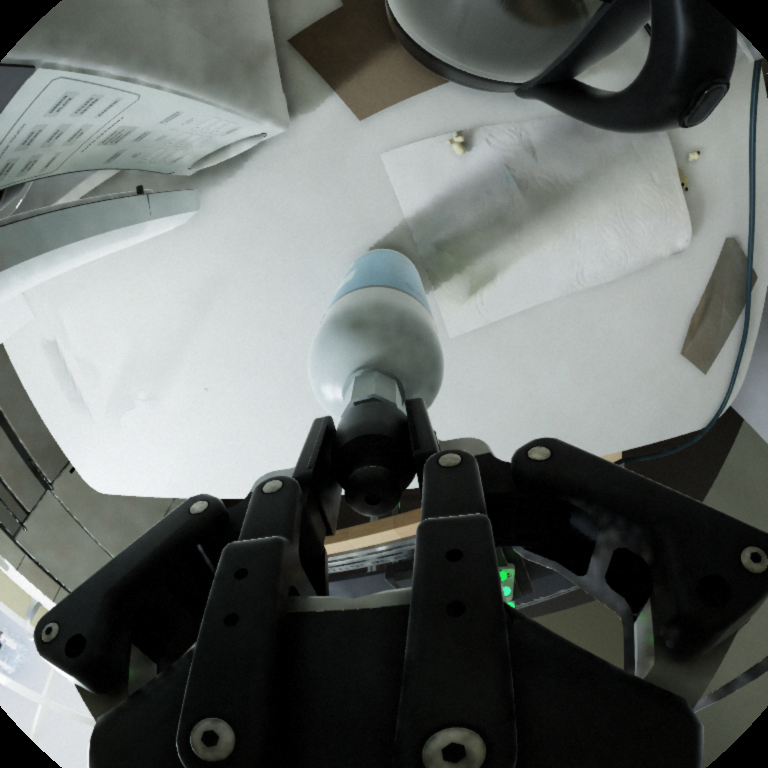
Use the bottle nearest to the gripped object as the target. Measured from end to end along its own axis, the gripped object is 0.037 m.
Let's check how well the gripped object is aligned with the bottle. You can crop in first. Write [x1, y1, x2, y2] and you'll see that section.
[240, 380, 500, 640]
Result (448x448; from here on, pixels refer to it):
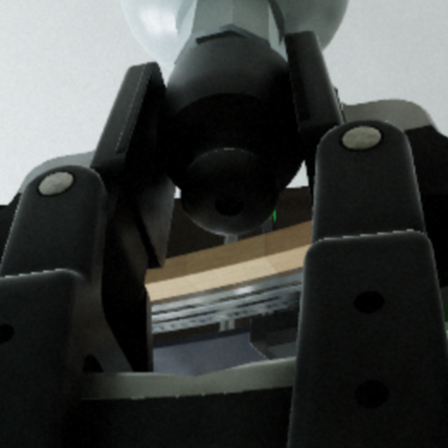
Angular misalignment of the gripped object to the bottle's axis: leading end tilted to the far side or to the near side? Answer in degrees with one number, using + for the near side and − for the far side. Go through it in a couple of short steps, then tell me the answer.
If it were straight, the gripped object would be seen about 40° from end-on
It's seen about 28° from end-on
Its rear end leans 40 - 28 = 12° to the near side, so its leading end points to the far side
=> -12
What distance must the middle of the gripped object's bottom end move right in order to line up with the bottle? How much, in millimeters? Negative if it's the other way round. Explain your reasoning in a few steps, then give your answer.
Leading end at (232, 96), bottle at (226, 68)
Gap along the axis ≈ 5.8 mm
Pushed straight on, it lands at (234, 78)
Its miss has a component of 7.8 px right
Scale that way ≈ 4.68 px/mm
Offset = 7.8 / 4.68 = 1.7 mm
=> -1.7
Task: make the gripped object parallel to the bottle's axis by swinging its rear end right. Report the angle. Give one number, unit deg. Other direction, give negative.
-1
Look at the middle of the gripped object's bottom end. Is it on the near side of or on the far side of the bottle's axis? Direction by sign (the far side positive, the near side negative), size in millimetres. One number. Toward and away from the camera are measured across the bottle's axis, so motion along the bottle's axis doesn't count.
+2.7
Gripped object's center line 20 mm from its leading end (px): (231, 147)
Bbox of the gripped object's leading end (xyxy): [167, 34, 299, 151]
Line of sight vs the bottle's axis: 37°
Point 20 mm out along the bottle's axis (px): (221, 132)
